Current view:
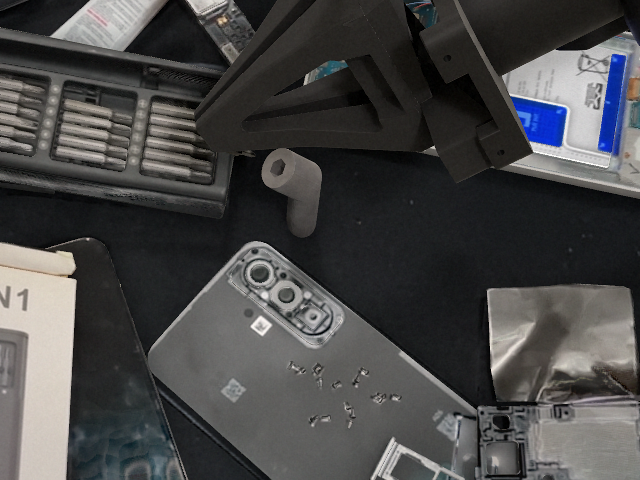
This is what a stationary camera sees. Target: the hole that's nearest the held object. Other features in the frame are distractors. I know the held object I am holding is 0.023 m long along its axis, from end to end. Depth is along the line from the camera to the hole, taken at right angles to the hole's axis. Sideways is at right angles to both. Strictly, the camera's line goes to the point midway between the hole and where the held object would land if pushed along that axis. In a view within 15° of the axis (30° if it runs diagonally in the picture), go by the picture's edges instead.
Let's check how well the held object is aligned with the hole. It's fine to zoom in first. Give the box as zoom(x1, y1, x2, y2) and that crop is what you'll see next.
zoom(210, 120, 310, 220)
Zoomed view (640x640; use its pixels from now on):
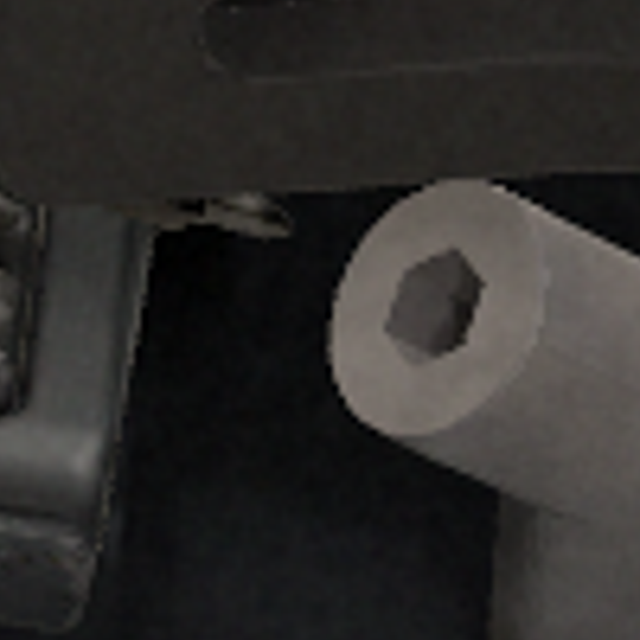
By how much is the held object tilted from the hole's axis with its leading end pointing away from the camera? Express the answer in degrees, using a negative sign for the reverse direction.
+5
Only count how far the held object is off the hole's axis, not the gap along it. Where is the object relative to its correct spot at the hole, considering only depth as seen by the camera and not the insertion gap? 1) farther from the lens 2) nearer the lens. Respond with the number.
2
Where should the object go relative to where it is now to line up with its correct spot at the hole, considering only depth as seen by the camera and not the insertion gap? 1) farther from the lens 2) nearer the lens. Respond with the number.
1
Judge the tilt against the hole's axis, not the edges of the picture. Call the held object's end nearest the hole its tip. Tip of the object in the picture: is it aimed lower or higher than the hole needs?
higher
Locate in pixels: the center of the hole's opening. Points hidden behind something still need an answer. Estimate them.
(433, 307)
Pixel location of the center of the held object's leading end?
(285, 226)
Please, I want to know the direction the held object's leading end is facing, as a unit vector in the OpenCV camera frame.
[0.58, 0.15, 0.80]
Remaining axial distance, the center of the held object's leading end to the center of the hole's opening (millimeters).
18.0 mm
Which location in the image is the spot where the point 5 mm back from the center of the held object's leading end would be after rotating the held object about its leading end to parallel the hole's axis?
(229, 198)
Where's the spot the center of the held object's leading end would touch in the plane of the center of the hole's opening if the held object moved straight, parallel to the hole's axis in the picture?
(479, 322)
